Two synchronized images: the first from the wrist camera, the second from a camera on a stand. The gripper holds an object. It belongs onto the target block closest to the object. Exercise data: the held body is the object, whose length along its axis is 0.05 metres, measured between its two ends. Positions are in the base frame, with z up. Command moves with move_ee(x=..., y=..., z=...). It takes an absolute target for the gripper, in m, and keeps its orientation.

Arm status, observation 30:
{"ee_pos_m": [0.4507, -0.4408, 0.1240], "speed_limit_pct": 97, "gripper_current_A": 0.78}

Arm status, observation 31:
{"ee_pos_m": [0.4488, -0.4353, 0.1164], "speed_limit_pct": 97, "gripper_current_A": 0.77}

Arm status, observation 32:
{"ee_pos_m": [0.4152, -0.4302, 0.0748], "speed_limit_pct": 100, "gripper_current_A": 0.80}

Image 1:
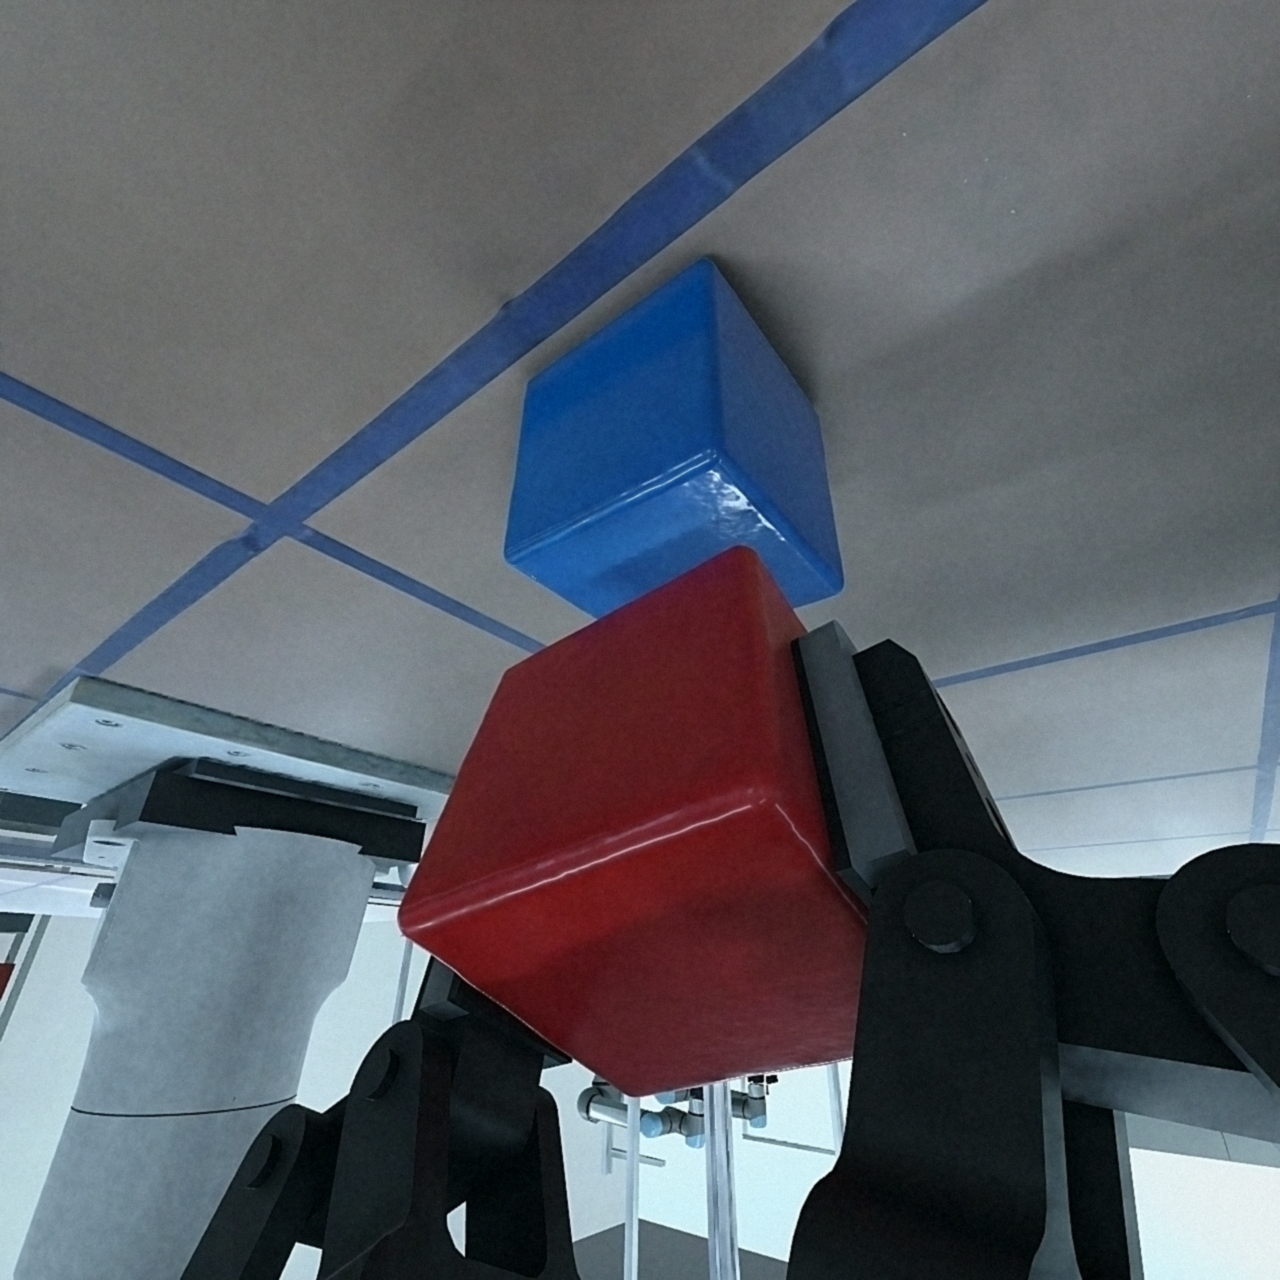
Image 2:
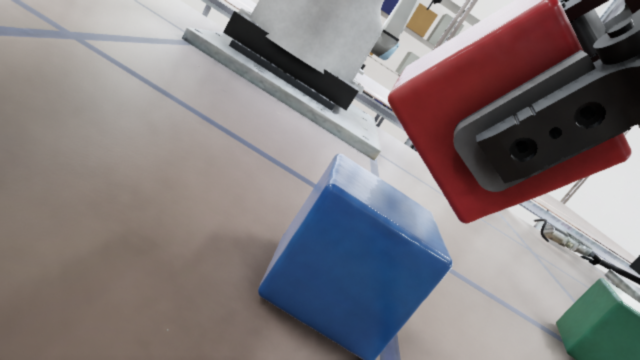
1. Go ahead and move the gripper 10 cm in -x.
move_ee(x=0.3152, y=-0.4302, z=0.0748)

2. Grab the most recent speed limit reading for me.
100%

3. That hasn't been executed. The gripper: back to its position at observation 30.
move_ee(x=0.4507, y=-0.4408, z=0.1240)
